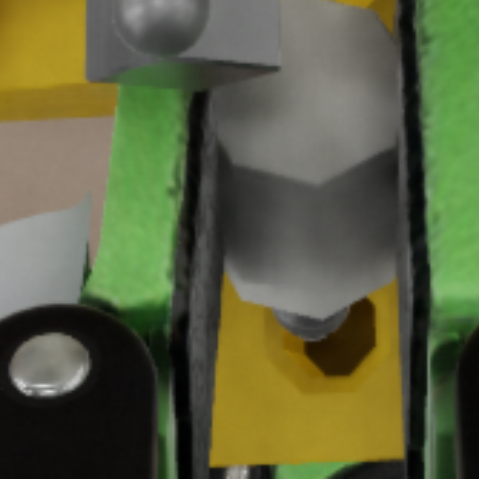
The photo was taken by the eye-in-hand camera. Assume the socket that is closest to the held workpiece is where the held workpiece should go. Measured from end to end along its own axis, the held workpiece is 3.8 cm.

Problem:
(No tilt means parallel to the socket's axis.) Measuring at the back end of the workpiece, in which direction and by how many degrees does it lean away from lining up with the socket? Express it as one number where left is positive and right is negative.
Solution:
-6°

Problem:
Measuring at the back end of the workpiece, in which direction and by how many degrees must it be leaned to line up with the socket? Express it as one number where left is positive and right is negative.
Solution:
+6°

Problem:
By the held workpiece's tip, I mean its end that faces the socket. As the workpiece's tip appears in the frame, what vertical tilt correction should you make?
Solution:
Tip tilted up
